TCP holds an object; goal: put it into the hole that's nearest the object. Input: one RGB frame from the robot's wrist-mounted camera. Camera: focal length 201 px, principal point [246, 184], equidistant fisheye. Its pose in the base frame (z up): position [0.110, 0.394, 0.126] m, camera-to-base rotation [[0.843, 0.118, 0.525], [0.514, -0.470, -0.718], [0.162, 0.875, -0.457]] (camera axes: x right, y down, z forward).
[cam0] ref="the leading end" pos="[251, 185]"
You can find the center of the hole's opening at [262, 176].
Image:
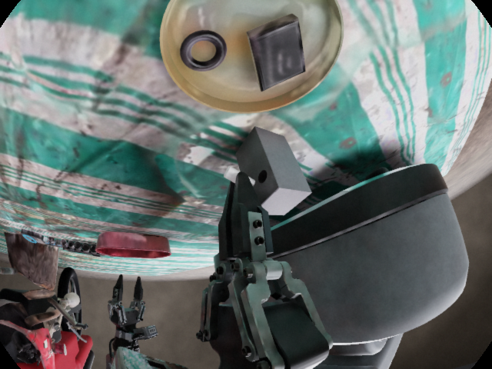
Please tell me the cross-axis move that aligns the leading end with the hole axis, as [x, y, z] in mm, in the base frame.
[0.0, 2.4, -8.2]
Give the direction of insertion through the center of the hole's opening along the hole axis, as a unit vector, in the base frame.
[1.00, 0.00, 0.00]
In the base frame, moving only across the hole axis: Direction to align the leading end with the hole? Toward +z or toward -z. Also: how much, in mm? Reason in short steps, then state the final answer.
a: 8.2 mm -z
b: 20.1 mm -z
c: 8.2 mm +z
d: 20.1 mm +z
Move toward the bottom of the picture ≈ -8.1 mm, along [0.00, -0.56, 0.83]
Move away from the viewer ≈ 2.6 mm, along [0.00, -0.83, -0.56]
z: -8.1 × 0.83 + 2.6 × -0.56 = -8.2 mm
Answer: a
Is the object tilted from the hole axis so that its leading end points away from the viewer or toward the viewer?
Toward
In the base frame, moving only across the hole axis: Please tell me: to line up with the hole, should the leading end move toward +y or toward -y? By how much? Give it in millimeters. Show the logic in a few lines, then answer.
Move toward the bottom of the picture ≈ -8.1 mm, along [0.00, -0.56, 0.83]
Move away from the viewer ≈ 2.6 mm, along [0.00, -0.83, -0.56]
y: -8.1 × -0.56 + 2.6 × -0.83 = 2.4 mm
Answer: 2.4 mm +y
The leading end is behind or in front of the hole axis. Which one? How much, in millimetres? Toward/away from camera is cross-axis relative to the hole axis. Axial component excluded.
2.6 mm in front
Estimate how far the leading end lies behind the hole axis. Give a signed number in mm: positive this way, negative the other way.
-2.6
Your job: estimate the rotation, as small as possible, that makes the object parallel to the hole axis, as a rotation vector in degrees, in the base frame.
[0, 25, -3]
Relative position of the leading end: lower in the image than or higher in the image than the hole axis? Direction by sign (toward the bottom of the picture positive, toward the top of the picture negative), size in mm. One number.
8.1
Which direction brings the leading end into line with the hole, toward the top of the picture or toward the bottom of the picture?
Up
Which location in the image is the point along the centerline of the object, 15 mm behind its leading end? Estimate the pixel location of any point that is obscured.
[234, 176]
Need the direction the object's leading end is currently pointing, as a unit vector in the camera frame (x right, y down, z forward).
[0.86, 0.44, 0.25]
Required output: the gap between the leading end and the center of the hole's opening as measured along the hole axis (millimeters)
10.3
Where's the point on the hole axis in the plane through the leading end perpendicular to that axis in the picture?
[251, 174]
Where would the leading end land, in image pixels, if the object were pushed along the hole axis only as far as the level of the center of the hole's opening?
[262, 187]
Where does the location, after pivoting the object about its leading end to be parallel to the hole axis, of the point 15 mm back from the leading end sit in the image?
[234, 183]
